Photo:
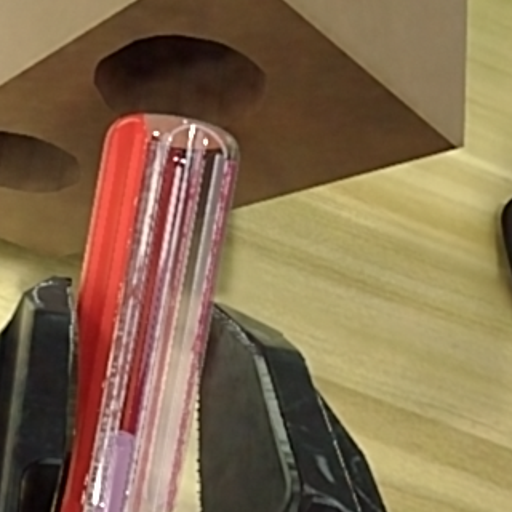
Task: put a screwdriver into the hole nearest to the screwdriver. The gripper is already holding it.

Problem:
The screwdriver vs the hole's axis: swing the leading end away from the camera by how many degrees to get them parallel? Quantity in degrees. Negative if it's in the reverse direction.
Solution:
14
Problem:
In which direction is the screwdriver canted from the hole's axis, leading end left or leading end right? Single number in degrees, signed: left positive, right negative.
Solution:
-3
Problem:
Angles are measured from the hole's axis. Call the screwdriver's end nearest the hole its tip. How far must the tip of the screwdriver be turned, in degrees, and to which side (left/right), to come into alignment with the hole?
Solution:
3 degrees, left
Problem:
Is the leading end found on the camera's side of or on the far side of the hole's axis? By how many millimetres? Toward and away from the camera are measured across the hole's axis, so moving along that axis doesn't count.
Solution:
8.0 mm to the far side
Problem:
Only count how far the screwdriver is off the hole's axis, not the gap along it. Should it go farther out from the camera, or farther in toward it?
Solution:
Farther in toward the camera, 8.0 mm.
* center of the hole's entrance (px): [180, 89]
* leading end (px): [176, 129]
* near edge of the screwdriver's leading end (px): [177, 111]
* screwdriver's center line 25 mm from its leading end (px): [149, 279]
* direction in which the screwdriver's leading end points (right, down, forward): [0.17, -0.98, -0.03]
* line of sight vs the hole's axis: 59°
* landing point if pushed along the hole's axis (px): [177, 115]
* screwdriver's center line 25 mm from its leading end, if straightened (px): [158, 273]
